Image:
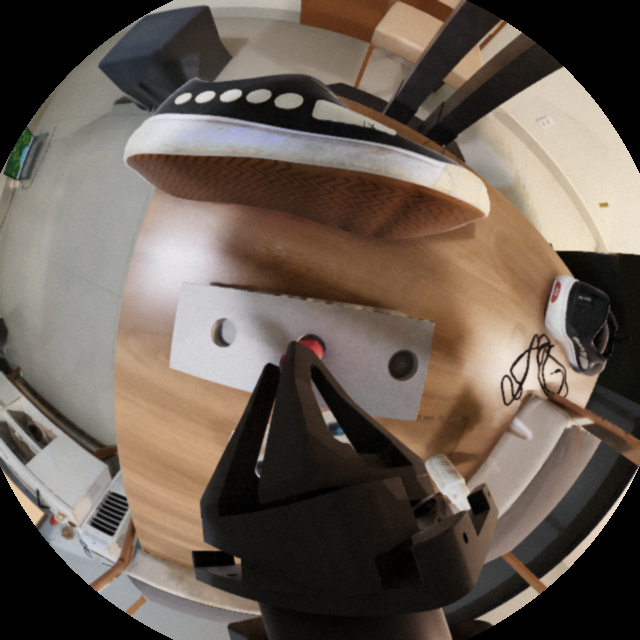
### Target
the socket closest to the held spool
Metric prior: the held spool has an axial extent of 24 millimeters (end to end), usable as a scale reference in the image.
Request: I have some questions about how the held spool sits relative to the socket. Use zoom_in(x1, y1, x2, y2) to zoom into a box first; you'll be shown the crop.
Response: zoom_in(270, 320, 370, 420)
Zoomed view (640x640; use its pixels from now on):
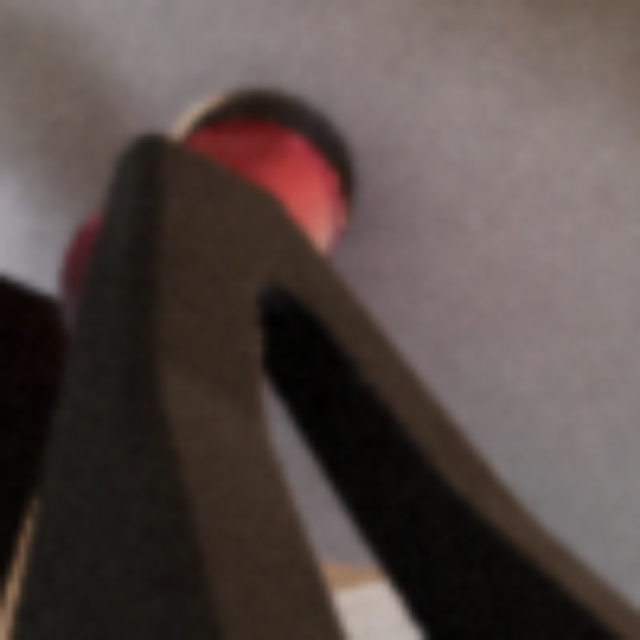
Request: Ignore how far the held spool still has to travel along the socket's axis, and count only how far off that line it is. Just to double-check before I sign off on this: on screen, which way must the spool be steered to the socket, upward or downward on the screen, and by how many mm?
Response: Upward, 1.4 mm
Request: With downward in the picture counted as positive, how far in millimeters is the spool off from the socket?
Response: +1.4 mm
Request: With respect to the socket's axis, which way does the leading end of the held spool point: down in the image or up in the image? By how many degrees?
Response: Hard to tell from this view: probably between 46° up and 11° down. I'd look again from closer, or from another side.
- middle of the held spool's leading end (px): [252, 208]
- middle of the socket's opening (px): [251, 190]
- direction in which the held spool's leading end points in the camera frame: [0.27, -0.20, 0.94]
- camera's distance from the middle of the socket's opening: 14.9 cm
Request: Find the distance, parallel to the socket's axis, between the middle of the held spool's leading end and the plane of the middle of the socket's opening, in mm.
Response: Unclear from nearly end-on: roughly 0 to 15 mm. A look from the side would help.
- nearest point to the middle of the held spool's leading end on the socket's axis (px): [244, 193]
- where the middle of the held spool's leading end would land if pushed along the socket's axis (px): [259, 204]
